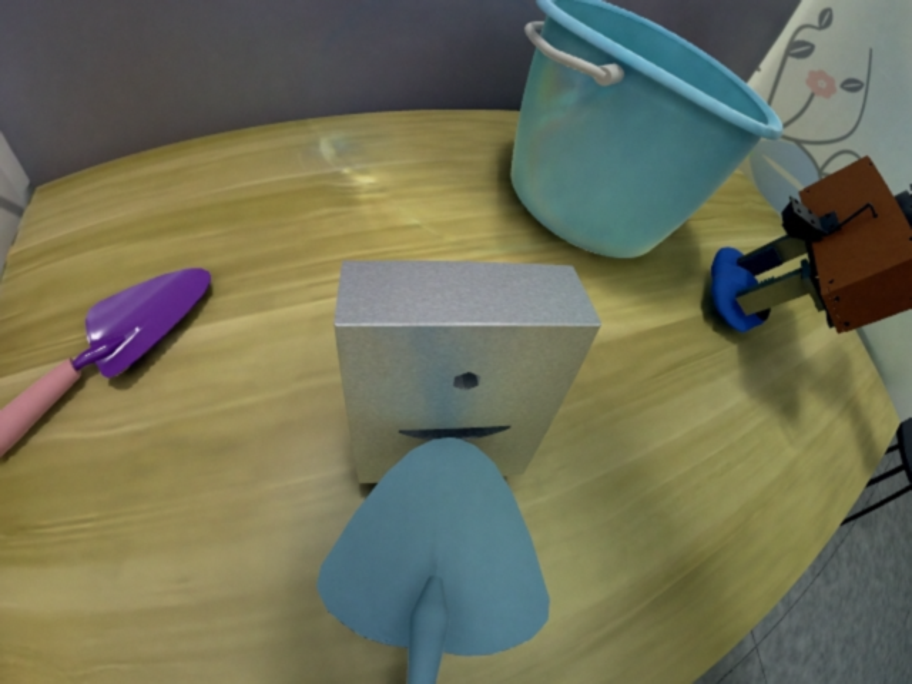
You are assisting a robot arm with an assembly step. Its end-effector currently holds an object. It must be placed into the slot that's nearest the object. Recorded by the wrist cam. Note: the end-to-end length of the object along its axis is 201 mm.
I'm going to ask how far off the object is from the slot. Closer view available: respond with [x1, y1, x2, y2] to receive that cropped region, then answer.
[290, 290, 640, 640]
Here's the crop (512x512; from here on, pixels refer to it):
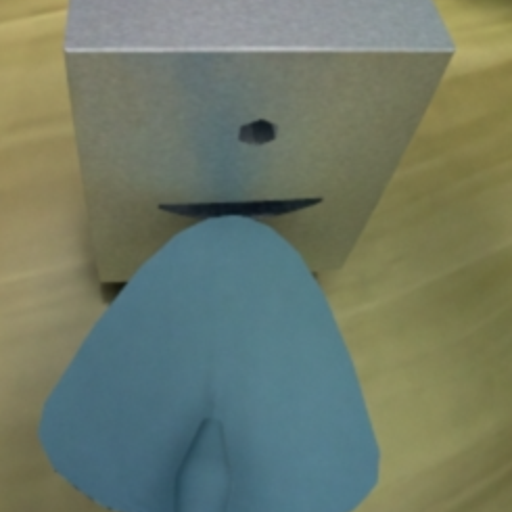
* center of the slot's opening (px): (240, 211)
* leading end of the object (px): (240, 217)
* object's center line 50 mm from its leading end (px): (220, 370)
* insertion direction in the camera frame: [-0.12, -0.73, 0.67]
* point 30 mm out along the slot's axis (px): (254, 306)
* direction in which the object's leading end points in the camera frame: [0.09, -0.57, 0.82]
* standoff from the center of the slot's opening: 2.0 mm
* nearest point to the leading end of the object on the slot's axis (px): (241, 217)
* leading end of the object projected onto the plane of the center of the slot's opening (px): (239, 211)

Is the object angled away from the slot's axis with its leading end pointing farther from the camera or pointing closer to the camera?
farther

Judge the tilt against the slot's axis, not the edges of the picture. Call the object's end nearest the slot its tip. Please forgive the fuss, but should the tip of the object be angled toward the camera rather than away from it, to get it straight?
Yes

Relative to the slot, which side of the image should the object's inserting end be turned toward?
Left

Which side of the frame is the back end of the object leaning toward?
Left
